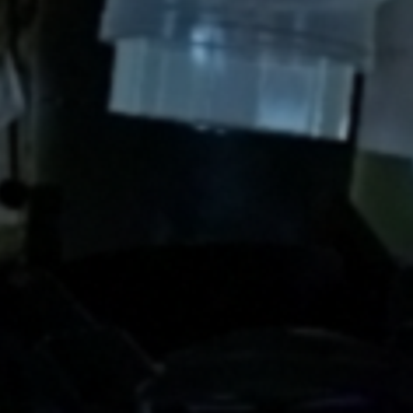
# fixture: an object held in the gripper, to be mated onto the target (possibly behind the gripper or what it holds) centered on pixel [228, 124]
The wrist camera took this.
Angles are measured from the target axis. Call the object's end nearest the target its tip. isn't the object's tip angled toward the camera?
no
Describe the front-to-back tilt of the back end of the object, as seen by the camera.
Leaning toward the camera
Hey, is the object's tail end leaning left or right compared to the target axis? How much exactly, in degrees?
10 degrees right
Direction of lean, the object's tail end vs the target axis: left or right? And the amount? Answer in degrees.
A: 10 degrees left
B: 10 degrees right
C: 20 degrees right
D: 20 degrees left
B
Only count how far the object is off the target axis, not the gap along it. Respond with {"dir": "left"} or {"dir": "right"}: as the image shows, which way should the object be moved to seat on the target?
{"dir": "right"}
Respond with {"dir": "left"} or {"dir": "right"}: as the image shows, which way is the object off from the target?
{"dir": "left"}
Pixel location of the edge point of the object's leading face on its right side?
[339, 260]
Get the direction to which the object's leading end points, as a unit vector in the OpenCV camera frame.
[0.00, -0.95, 0.32]
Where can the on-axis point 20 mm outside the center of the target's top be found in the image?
[216, 220]
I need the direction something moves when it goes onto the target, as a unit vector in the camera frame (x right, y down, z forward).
[0.11, -0.99, -0.05]
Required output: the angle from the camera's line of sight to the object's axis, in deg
81
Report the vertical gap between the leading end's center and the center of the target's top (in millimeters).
28.0
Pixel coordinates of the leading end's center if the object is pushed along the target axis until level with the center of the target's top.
[219, 124]
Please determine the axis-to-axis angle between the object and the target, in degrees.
23
